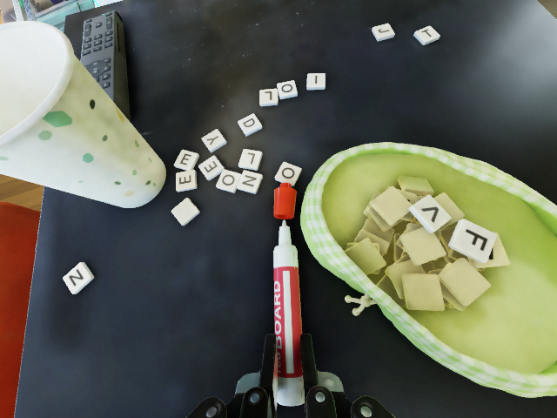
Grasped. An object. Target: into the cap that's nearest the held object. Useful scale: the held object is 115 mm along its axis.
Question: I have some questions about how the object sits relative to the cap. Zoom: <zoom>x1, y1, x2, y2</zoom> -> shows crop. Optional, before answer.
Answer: <zoom>240, 200, 340, 300</zoom>
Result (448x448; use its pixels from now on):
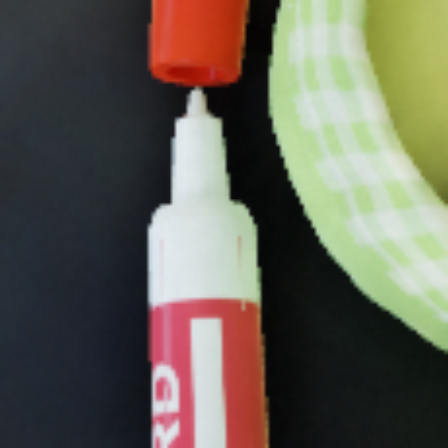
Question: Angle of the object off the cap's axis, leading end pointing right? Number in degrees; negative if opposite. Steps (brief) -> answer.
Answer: Leading end at [196, 89]
50 mm back along its center line: [208, 385]
If it were straight, that would be at [178, 385]
The difference has a component of 29.3 px right
At about 6.2 px/mm, that's 29.3 / 6.2 = 4.7 mm
Its tail end leans asin(4.7 / 50) = 5° that way, so its leading end points left
Answer: -5
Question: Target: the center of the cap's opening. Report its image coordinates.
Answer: [195, 73]
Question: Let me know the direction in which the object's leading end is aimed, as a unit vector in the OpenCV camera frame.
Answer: [-0.03, -0.91, 0.42]
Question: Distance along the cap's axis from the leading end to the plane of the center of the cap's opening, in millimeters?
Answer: 2.8 mm
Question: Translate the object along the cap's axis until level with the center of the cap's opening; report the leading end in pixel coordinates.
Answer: [197, 75]
